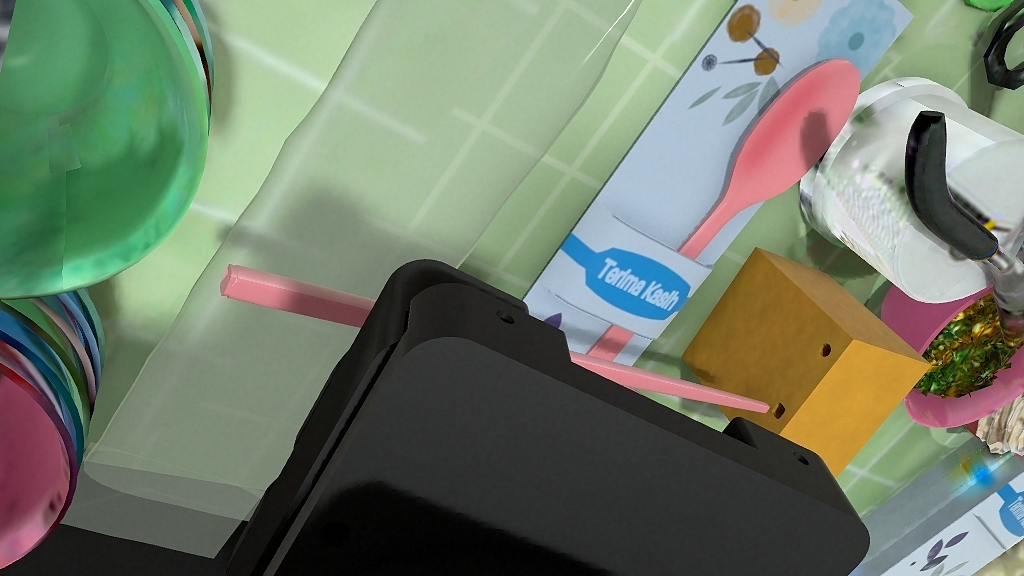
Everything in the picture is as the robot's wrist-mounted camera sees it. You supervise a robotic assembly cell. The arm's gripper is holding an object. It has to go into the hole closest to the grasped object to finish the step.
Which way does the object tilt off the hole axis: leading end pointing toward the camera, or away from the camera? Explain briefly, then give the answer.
If it were straight, the object would be seen about 43° from end-on
It's seen about 36° from end-on
Its rear end leans 43 - 36 = 7° toward the camera, so its leading end points away from the camera
=> away
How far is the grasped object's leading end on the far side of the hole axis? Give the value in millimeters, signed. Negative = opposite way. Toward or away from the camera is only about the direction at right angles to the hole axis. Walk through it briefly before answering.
Leading end at [765, 407], hole at [778, 410]
Gap along the axis ≈ 10.4 mm
Pushed straight in, it lands at [786, 413]
Its miss has a component of 7.8 px toward the camera
Scale that way ≈ 2.24 px/mm
Offset = 7.8 / 2.24 = 3.5 mm
=> -3.5
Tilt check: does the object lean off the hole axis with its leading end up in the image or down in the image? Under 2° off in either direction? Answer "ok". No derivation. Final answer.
ok
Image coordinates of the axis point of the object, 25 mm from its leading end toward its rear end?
[718, 396]
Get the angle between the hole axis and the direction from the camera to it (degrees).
42
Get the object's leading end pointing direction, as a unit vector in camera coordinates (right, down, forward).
[0.79, 0.23, 0.57]
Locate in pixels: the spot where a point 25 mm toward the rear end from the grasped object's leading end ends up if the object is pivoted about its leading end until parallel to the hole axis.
[711, 394]
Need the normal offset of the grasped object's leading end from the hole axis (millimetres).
3.5
